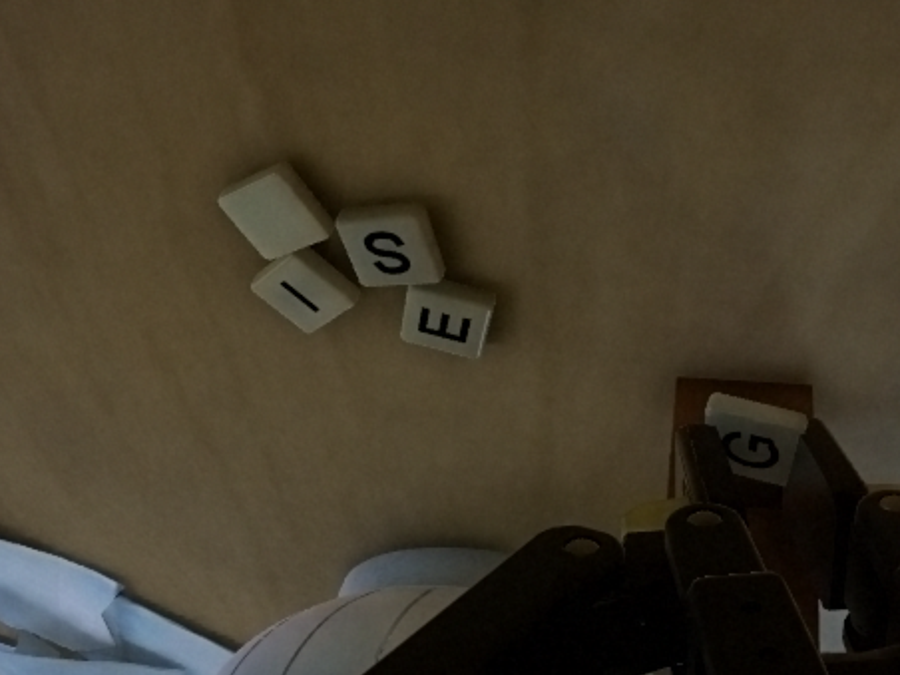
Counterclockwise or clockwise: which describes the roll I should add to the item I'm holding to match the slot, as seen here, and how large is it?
Counterclockwise, 14°.
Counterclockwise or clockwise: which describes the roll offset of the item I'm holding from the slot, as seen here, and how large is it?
Clockwise, 14°.
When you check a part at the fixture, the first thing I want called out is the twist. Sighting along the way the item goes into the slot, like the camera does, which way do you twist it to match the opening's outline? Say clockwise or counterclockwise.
counterclockwise
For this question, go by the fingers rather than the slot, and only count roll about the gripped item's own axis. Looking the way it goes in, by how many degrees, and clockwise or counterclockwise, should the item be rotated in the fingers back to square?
It should be rotated 23° counterclockwise back to square.
